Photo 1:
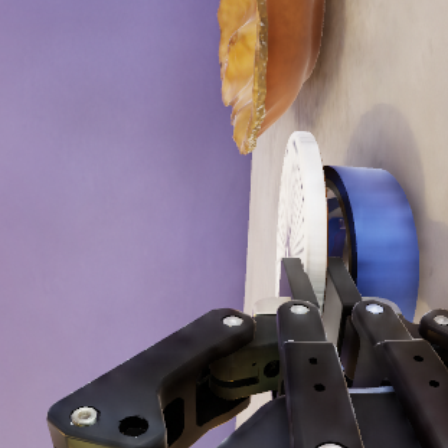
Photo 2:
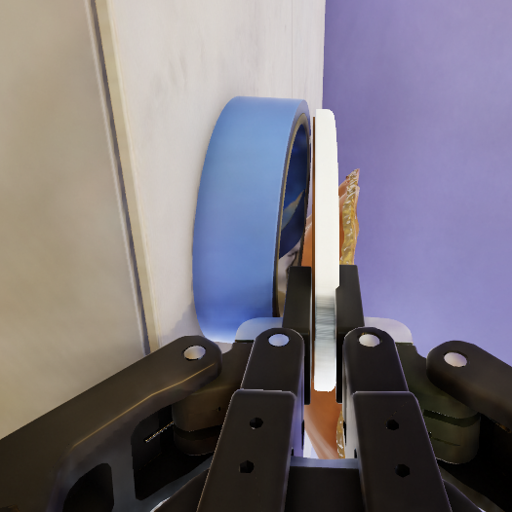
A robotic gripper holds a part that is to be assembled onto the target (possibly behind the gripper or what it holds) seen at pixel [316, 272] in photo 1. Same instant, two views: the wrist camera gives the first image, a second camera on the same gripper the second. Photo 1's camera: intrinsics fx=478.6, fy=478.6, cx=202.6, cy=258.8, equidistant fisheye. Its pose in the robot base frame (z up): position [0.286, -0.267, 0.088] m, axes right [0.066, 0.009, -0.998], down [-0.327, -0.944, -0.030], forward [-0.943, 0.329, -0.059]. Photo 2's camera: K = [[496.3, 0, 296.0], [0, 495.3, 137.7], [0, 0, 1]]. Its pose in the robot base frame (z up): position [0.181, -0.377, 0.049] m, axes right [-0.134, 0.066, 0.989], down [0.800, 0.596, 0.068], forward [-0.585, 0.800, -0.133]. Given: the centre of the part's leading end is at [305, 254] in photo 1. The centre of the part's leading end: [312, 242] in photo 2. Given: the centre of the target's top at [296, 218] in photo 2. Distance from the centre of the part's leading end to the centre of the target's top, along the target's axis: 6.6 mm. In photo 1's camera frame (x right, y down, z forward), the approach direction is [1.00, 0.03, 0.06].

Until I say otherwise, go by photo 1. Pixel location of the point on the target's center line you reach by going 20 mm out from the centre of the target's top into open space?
[272, 271]

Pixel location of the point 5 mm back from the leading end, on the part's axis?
[294, 253]

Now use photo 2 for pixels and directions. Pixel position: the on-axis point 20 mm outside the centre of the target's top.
[348, 222]

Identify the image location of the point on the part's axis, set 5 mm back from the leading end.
[325, 242]

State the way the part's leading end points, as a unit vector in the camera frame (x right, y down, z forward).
[-1.00, 0.00, 0.03]

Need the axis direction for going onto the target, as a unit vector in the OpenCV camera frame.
[-0.99, -0.07, 0.13]

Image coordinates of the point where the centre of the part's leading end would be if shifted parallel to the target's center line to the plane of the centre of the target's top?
[295, 240]

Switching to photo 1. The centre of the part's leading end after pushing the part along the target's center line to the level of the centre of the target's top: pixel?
[319, 254]

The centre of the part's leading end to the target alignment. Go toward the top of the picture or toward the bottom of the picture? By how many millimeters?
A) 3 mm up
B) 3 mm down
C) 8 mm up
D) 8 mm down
D

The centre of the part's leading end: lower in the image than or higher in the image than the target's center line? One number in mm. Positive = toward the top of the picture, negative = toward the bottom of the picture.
8

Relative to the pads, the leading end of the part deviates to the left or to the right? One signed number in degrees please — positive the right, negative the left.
89

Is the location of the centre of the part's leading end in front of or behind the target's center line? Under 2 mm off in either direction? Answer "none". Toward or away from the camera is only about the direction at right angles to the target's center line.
In front

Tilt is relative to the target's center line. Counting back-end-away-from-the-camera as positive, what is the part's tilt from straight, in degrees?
7 degrees

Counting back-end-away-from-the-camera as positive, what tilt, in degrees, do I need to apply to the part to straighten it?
-7 degrees

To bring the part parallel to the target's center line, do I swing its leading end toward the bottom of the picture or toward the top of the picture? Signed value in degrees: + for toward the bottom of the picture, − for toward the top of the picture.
0

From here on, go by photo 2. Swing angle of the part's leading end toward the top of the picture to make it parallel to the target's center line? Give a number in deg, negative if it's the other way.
5

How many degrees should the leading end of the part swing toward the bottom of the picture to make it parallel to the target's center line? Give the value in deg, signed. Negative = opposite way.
-5

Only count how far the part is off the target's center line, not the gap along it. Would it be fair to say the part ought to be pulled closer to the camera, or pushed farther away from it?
pulled

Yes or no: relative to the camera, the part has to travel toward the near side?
Yes
